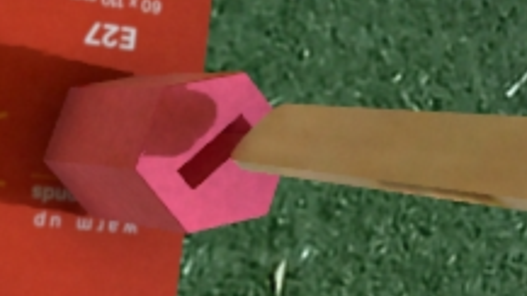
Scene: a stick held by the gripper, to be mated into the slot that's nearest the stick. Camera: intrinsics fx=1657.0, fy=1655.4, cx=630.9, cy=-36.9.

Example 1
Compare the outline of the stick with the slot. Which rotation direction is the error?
Counterclockwise

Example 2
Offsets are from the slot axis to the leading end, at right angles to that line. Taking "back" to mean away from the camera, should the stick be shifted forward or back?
forward

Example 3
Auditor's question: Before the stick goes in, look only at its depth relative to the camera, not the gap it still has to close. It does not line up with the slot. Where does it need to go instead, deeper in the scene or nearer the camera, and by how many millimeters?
Nearer the camera, 1.9 mm

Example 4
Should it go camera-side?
Yes.

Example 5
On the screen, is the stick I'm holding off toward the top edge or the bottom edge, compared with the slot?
top

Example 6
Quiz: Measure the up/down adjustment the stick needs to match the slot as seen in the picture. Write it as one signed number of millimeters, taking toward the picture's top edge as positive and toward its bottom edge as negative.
-2.3 mm

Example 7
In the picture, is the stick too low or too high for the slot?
It's too high in the picture.
